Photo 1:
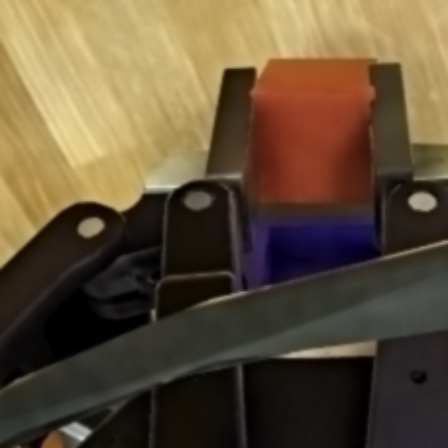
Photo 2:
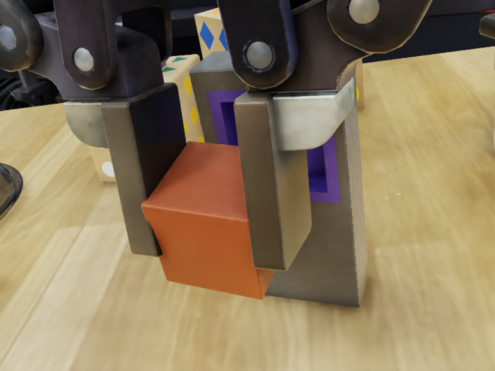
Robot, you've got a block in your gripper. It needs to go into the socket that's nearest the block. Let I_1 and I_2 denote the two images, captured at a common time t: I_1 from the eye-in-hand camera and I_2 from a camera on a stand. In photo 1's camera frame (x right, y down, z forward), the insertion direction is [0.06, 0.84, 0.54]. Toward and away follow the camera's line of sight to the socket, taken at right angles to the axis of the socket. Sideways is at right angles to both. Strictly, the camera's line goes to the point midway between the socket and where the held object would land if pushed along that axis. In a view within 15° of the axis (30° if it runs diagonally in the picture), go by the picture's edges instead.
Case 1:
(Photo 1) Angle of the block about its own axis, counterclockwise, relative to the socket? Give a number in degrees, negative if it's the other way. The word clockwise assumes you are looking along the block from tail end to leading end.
-5
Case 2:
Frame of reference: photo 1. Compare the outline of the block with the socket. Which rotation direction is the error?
Clockwise
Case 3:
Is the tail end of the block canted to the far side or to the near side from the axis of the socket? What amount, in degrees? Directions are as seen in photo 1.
far side, 8°
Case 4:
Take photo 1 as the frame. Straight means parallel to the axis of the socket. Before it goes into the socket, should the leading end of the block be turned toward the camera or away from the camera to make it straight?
away
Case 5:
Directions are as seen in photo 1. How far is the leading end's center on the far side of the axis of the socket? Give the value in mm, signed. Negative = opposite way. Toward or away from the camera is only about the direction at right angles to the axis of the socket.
-2.6
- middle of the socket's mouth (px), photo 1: (324, 260)
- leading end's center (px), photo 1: (321, 179)
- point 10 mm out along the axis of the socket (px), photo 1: (323, 228)
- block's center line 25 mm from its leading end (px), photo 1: (317, 74)
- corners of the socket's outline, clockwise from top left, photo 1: (268, 226), (381, 223), (388, 299), (260, 302)
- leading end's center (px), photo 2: (241, 184)
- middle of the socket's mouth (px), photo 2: (274, 147)
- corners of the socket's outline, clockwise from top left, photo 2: (219, 102), (318, 100), (327, 192), (237, 188)
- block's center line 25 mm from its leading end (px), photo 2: (203, 254)
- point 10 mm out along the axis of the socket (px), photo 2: (263, 163)
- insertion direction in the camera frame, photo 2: [0.35, -0.51, 0.78]
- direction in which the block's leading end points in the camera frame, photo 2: [0.33, -0.63, 0.70]
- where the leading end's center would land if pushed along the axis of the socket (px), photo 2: (273, 140)
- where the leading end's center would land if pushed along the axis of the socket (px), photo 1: (324, 267)
